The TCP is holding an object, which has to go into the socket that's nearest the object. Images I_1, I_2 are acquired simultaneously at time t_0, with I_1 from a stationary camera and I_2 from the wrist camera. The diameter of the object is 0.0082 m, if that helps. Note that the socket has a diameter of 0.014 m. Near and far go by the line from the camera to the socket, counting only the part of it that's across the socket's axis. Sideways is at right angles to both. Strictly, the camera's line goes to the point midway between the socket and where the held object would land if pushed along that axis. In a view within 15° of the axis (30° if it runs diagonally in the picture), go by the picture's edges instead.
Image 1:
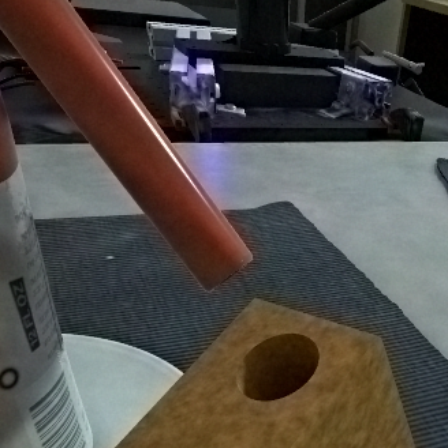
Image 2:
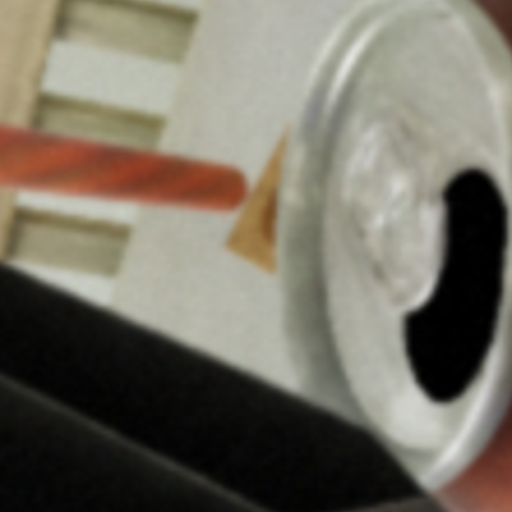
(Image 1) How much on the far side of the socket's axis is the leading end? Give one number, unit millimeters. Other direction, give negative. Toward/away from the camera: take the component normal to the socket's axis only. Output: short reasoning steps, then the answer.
Image 1: leading end at x=230, y=276, socket at x=277, y=365
Image 2: leading end at x=226, y=189, socket at x=288, y=210
Let g be the gap along the axis, d the offset away from image 1's camera, and s the offset to the right in image 1
s ≈ 0.6 mm
In image 1 it looks 13.8 mm out along the axis: 0.75 g + 0.66 d = 13.8
In image 2 it looks 10.9 mm out along the axis: 0.79 g - 0.55 d + 0.28 s = 10.9
Solving: g = 15.7 mm, d = 3.1 mm
Final answer: 3.1
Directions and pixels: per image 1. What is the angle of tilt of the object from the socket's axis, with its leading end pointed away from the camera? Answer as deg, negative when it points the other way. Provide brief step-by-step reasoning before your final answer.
If it were straight, the object would be seen about 59° from end-on
It's seen about 92° from end-on
Its rear end leans 92 - 59 = 33° further from the camera, so its leading end points nearer to the camera
Final answer: -33
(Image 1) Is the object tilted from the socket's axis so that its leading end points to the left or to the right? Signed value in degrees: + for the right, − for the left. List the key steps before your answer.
Leading end at x=230, y=276
20 mm back along its center line: x=128, y=140
If it were straight, that would be at x=147, y=128
The difference has a component of 23.7 px to the left
At about 8.57 px/mm, that's 23.7 / 8.57 = 2.8 mm
Its rear end leans asin(2.8 / 20) = 8° that way, so its leading end points to the right
Final answer: 8
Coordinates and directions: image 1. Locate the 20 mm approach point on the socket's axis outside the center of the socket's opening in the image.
x=218, y=263
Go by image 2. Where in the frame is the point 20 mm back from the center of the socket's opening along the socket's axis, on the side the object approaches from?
x=207, y=165
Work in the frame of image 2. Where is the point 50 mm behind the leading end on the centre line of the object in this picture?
x=92, y=169
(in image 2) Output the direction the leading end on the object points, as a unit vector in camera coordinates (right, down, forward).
[0.40, 0.12, 0.91]
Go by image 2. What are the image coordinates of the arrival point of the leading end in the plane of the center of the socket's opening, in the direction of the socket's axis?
x=291, y=223
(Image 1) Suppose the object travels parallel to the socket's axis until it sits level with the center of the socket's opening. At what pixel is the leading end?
x=274, y=353
